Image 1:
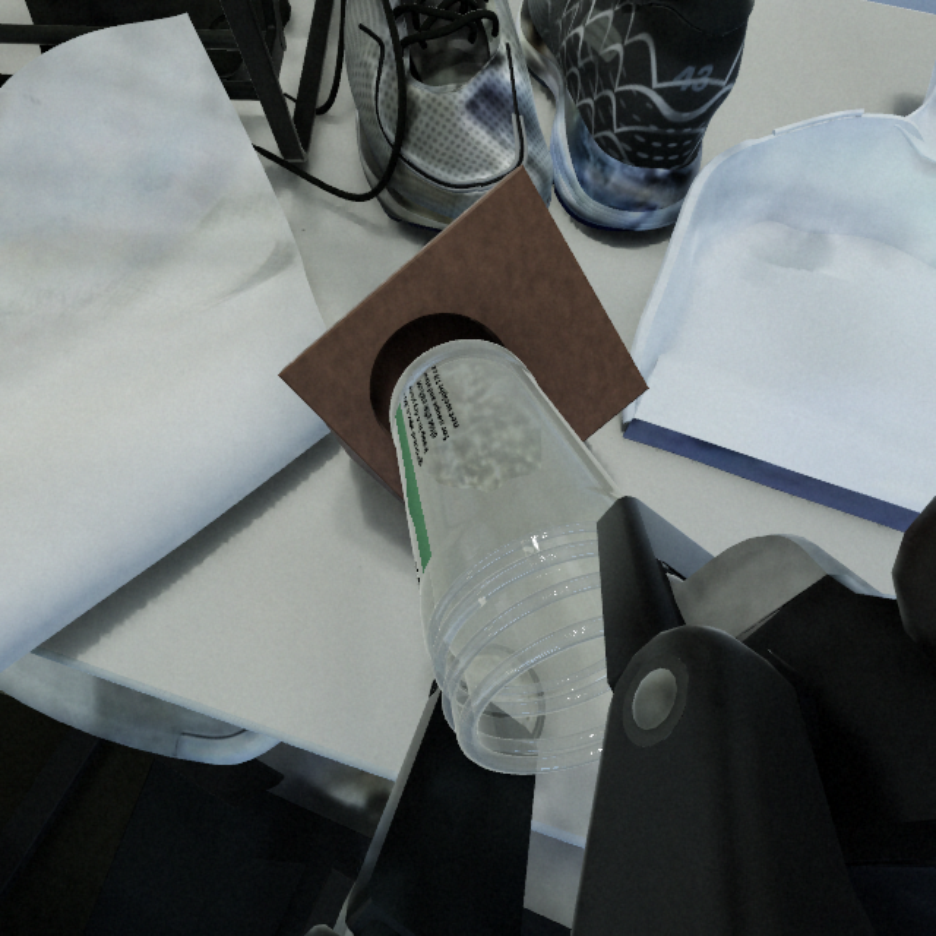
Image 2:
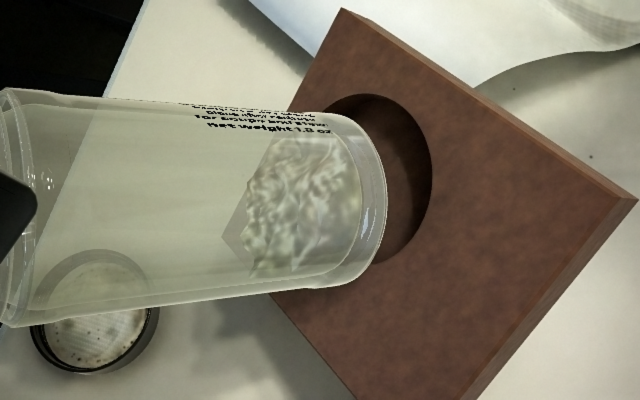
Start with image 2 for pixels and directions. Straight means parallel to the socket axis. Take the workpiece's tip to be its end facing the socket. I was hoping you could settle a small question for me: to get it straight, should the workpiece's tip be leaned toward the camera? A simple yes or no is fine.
No
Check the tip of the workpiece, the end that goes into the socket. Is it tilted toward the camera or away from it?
Toward the camera
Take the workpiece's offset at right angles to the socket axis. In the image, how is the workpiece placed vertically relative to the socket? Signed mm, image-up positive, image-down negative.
-6.1 mm
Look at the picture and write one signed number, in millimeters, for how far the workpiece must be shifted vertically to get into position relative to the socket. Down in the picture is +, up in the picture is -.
-6.1 mm
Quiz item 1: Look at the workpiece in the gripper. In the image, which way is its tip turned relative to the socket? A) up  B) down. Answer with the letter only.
A
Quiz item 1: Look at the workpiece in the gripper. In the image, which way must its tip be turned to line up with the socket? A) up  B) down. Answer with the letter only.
B
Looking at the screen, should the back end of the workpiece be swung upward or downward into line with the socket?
upward
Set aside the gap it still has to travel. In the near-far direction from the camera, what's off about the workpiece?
It's too far from the camera.
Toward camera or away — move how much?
3.1 mm toward the camera.
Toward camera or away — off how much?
3.1 mm away from the camera.
